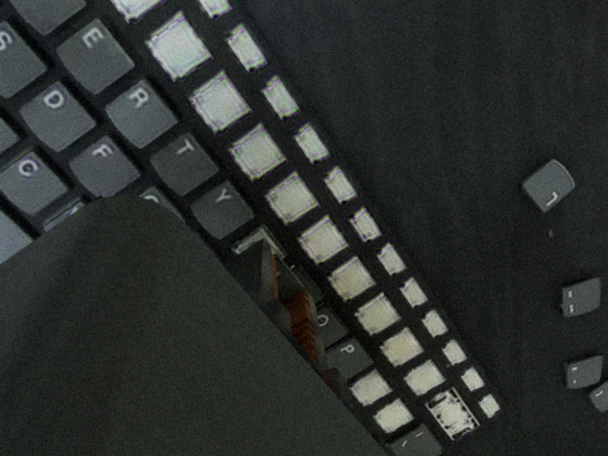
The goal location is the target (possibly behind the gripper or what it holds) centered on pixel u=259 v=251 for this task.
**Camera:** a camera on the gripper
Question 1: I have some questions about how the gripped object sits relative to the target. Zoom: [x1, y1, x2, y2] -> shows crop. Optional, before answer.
[190, 210, 330, 350]
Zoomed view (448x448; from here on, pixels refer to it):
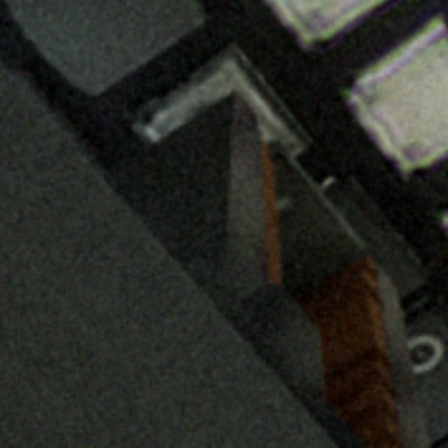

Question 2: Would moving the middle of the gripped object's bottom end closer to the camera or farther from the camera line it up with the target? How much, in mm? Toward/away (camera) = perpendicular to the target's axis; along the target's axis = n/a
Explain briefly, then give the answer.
Leading end at (259,236), target at (221,133)
Gap along the axis ≈ 14.1 mm
Pushed straight on, it lands at (239,163)
Its miss has a component of 34.0 px farther from the camera
Scale that way ≈ 8.57 px/mm
Offset = 34.0 / 8.57 = 4.0 mm
Answer: 4.0 mm closer

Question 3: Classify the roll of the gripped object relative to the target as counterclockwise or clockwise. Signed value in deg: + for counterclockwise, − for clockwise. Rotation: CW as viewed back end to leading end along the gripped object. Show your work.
Across its leading end, its midline runs from (193,275) to (325,195)
Matched to the target, that would run from (193,275) to (325,196)
So it's rolled about 1° counterclockwise
Answer: 1

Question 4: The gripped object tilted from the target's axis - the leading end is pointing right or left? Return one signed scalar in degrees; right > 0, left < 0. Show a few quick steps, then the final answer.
Leading end at (259,236)
10 mm back along its center line: (261,295)
If it were straight, that would be at (274,293)
The difference has a component of 13.0 px left
At about 11.01 px/mm, that's 13.0 / 11.01 = 1.2 mm
Its back end leans asin(1.2 / 10) = 7° that way, so its leading end points right
Answer: 7

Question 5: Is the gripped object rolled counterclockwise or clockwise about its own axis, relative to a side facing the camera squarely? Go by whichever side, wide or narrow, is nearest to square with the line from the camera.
Counterclockwise
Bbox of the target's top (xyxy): [126, 48, 313, 215]
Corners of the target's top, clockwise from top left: (126,123), (236,48), (313,144), (206,215)
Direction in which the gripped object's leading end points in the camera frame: [-0.07, -0.46, 0.89]
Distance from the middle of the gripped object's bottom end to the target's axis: 4.1 mm
